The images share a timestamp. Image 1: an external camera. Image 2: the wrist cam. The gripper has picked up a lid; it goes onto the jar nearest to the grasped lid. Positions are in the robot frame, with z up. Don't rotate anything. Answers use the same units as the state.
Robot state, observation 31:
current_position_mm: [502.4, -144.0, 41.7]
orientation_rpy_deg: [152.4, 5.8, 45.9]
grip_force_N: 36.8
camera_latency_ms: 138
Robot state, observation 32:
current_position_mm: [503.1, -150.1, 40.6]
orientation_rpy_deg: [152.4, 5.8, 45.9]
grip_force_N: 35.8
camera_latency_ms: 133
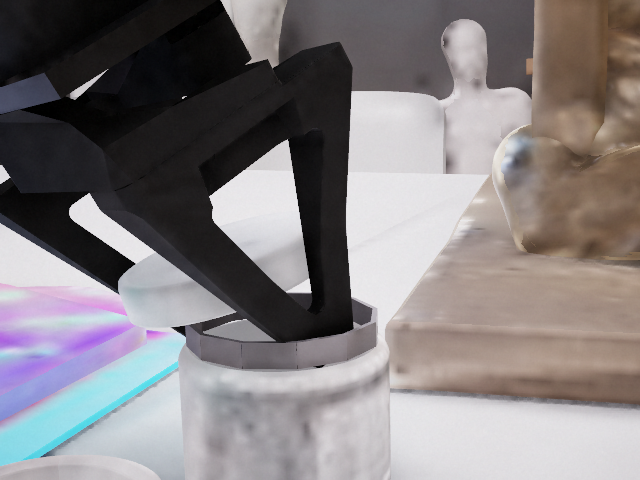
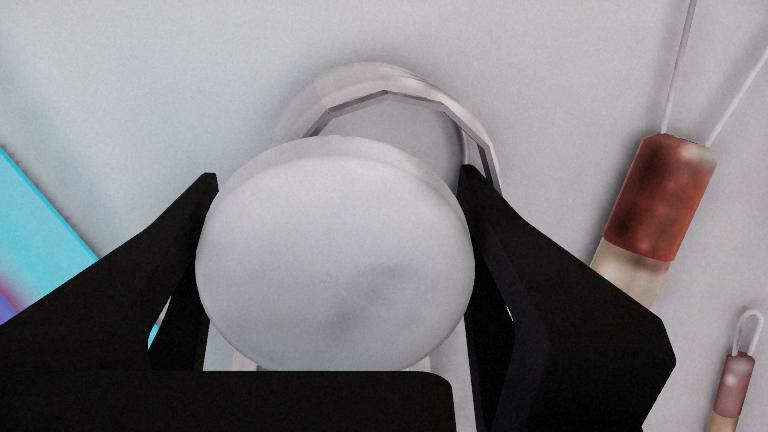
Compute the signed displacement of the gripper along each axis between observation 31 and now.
[0.7, -6.1, -1.1]

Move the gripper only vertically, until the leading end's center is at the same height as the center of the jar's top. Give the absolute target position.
[503.1, -150.1, 32.1]
